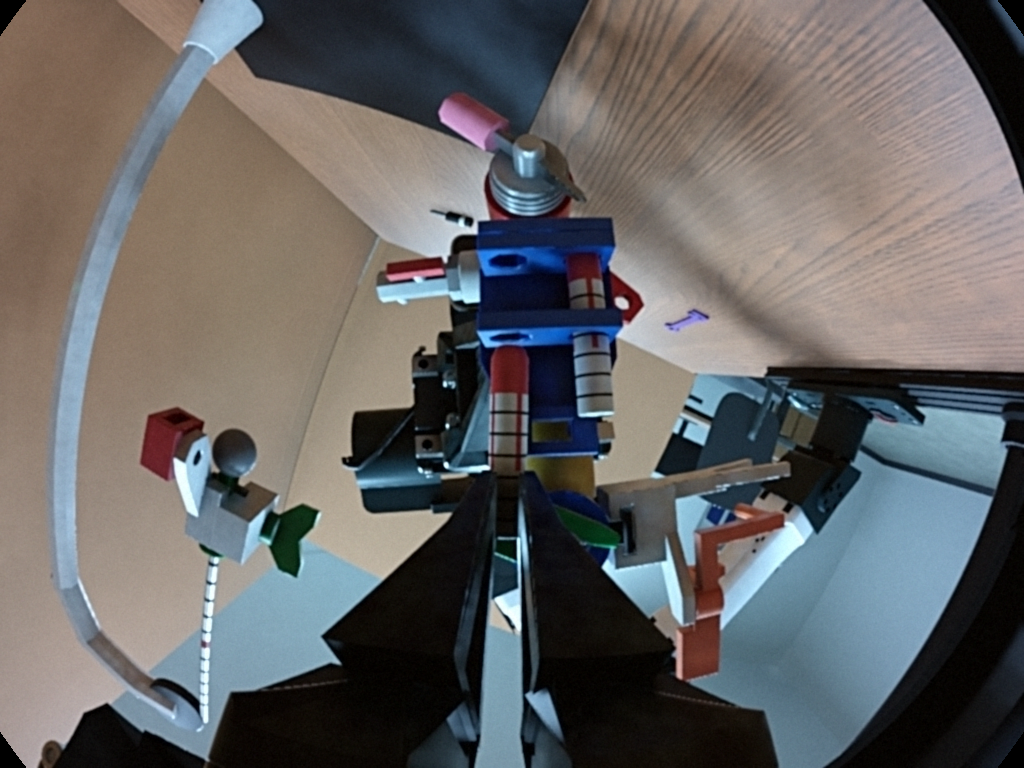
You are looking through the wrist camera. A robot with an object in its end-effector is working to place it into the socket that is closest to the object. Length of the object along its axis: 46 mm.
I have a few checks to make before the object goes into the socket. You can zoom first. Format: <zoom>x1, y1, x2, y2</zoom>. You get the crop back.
<zoom>370, 300, 580, 510</zoom>
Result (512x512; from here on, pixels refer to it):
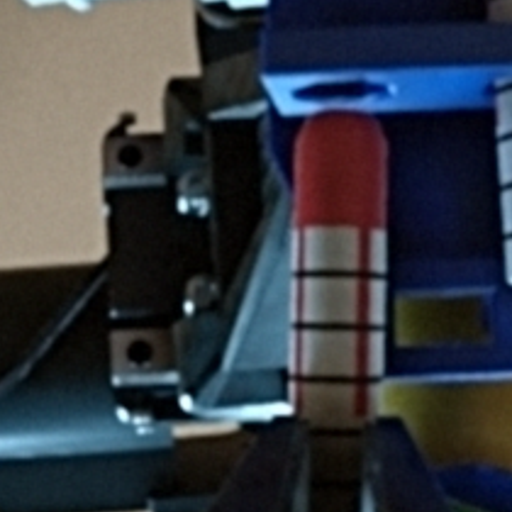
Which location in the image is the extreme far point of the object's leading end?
(342, 122)
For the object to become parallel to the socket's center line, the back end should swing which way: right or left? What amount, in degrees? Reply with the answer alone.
4 degrees right
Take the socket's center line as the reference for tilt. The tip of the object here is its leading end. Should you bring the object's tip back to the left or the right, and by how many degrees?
The left, 4°
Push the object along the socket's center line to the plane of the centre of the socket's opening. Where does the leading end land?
(340, 85)
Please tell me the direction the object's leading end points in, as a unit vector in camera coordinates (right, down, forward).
[0.02, -0.99, 0.13]
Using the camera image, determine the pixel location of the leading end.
(342, 113)
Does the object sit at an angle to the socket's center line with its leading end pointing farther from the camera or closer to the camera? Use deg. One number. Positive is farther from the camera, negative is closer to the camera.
1
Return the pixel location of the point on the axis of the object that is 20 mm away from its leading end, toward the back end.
(337, 313)
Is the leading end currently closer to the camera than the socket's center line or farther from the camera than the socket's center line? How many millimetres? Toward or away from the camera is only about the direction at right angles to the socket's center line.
3.0 mm closer
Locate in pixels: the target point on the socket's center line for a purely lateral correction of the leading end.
(344, 119)
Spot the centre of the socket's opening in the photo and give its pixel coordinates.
(343, 92)
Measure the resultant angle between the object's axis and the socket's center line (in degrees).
4
